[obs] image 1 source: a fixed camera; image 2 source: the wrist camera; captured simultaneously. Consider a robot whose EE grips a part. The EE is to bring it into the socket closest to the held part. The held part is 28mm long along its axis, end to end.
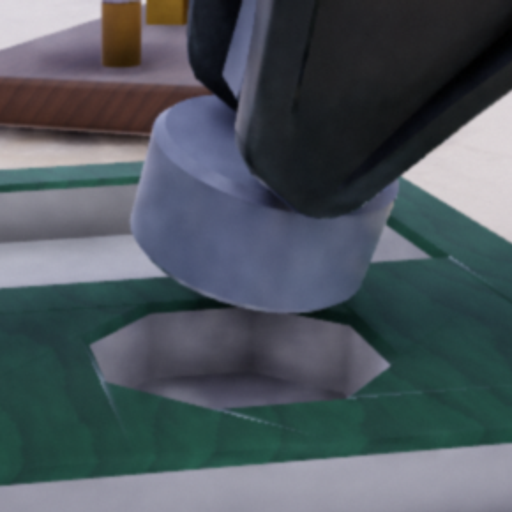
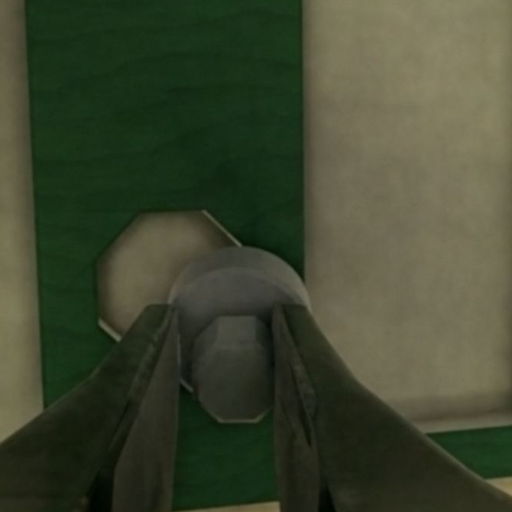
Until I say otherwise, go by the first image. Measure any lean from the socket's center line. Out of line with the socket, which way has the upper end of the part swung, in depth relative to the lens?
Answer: Toward the lens
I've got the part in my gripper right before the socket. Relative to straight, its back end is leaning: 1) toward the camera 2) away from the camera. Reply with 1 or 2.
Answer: 1
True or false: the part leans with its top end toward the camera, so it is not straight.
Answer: True
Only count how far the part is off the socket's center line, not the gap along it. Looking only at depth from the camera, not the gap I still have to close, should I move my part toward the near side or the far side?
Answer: Toward the near side.
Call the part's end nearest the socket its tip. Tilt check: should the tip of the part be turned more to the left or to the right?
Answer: right
